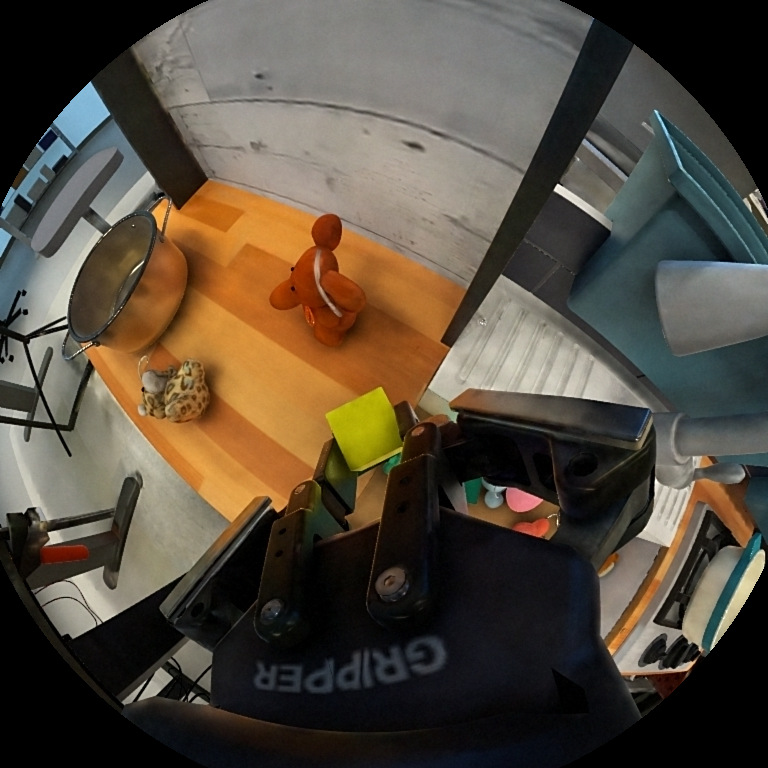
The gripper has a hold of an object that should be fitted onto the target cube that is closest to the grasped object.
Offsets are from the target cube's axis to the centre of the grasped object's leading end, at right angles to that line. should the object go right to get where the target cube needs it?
no

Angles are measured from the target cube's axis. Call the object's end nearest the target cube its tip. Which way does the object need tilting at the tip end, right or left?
Left

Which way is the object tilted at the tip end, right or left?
Right

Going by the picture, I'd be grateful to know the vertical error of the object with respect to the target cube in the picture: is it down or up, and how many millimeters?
Up, 4.2 mm

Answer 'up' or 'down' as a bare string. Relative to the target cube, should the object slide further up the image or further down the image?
down

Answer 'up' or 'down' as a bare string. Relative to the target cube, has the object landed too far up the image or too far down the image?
up

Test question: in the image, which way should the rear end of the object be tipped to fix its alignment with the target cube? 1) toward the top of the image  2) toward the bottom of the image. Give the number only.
2

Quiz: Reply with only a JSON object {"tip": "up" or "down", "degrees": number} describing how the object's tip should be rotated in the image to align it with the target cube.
{"tip": "up", "degrees": 7}

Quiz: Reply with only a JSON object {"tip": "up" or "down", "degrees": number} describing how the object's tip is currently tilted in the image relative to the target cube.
{"tip": "down", "degrees": 7}

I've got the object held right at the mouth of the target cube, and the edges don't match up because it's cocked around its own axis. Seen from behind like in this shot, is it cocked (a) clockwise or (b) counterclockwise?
a
